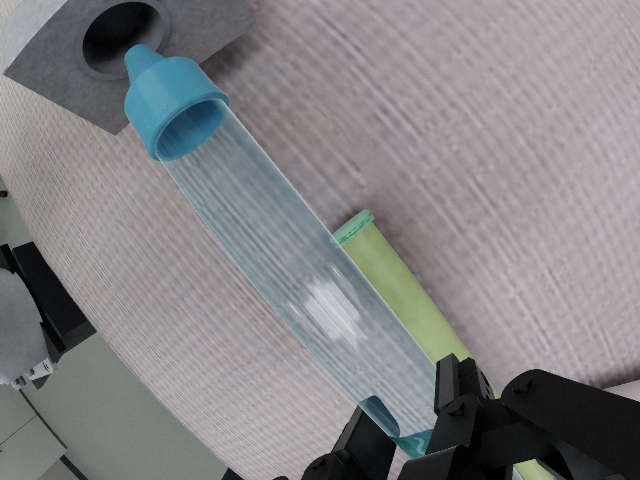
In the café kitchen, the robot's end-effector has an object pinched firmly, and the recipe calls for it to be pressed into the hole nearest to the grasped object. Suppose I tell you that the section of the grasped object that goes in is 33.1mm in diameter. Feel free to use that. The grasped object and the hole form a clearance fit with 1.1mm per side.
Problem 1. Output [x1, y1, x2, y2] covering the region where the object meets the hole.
[30, 0, 350, 320]
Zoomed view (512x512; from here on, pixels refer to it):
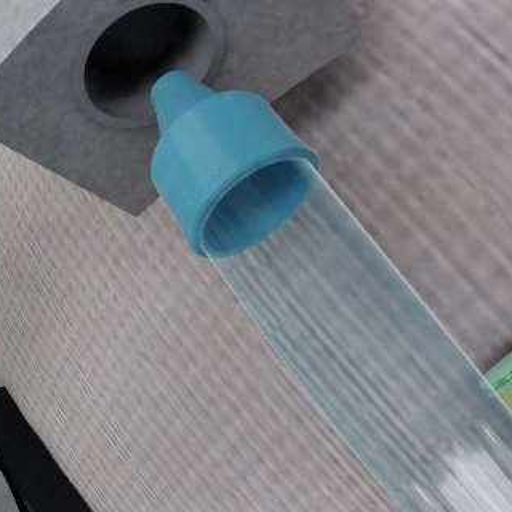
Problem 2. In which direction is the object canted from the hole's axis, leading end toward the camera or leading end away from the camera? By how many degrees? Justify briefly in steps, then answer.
Leading end at [168, 86]
50 mm back along its center line: [263, 214]
If it were straight, that would be at [236, 211]
The difference has a component of 18.9 px away from the camera
At about 2.64 px/mm, that's 18.9 / 2.64 = 7.2 mm
Its tail end leans asin(7.2 / 50) = 8° that way, so its leading end points toward the camera
Answer: Toward, 8 deg
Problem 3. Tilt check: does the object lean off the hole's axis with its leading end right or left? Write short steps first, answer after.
Leading end at [168, 86]
50 mm back along its center line: [263, 214]
If it were straight, that would be at [236, 211]
The difference has a component of 22.8 px right
At about 4.63 px/mm, that's 22.8 / 4.63 = 4.9 mm
Its tail end leans asin(4.9 / 50) = 6° that way, so its leading end points left
Answer: Left
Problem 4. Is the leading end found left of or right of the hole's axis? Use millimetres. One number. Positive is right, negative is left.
+1.7
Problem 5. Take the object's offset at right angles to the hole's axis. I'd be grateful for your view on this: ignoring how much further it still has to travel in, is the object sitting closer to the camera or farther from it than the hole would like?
farther
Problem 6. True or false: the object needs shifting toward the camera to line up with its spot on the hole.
True
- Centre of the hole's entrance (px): [150, 63]
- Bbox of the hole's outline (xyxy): [83, 2, 213, 119]
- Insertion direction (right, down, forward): [-0.57, -0.81, 0.14]
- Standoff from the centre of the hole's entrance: 3.5 mm
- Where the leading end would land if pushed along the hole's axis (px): [165, 79]
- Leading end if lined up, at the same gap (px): [153, 70]
